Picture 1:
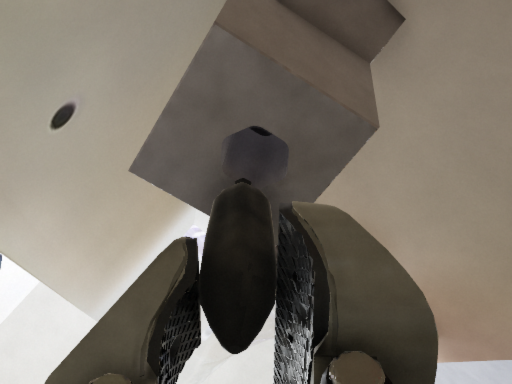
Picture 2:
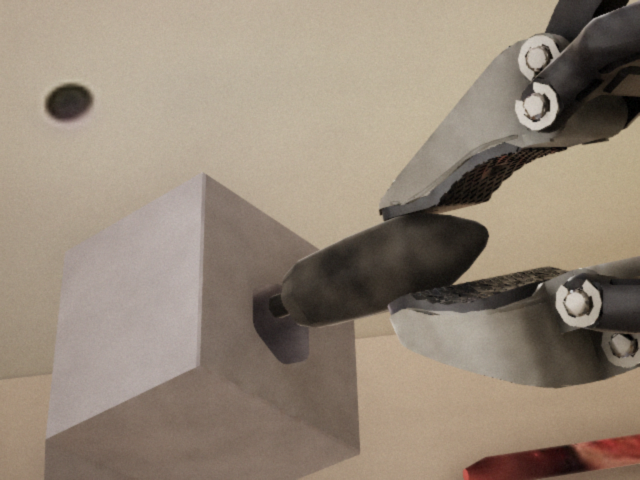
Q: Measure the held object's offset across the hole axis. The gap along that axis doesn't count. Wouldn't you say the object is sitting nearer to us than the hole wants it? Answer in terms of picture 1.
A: No
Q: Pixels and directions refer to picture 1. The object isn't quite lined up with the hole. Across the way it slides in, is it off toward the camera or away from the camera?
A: away
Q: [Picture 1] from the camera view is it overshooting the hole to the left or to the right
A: to the left
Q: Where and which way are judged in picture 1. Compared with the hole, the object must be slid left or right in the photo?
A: Right
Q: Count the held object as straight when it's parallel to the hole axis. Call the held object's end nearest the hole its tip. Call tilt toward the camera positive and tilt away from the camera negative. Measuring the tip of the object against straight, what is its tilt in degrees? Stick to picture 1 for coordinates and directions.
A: +3°
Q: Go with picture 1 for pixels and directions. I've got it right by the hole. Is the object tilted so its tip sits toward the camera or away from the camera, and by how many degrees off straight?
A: Tip toward the camera, 3°
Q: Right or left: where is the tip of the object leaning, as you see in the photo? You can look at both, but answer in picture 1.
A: left
